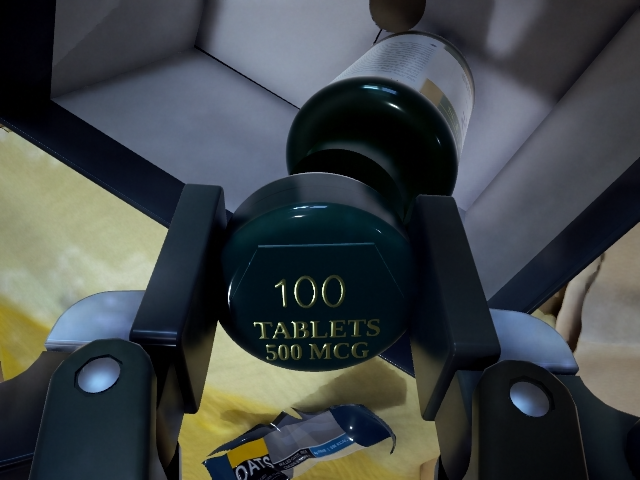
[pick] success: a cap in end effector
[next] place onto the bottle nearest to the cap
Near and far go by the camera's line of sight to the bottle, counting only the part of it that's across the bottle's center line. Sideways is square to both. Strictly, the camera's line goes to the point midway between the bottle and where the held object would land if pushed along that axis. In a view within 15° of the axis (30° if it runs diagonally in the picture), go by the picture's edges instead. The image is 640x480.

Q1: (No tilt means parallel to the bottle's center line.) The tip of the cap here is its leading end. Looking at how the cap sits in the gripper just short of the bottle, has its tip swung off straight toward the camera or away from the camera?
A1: Its tip has swung 11° away from the camera.
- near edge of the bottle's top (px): (371, 158)
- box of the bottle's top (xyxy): [284, 149, 403, 258]
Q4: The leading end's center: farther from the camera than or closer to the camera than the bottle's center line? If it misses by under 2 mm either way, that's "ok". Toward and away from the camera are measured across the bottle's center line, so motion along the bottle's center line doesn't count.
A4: ok
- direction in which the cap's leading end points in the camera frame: [-0.03, -0.53, 0.85]
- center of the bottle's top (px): (342, 207)
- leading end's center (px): (315, 255)
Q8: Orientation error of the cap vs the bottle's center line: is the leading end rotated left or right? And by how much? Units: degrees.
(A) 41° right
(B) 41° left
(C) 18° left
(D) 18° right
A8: C
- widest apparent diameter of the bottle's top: 125 px
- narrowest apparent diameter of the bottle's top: 104 px
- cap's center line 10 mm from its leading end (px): (316, 284)
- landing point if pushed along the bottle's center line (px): (343, 209)
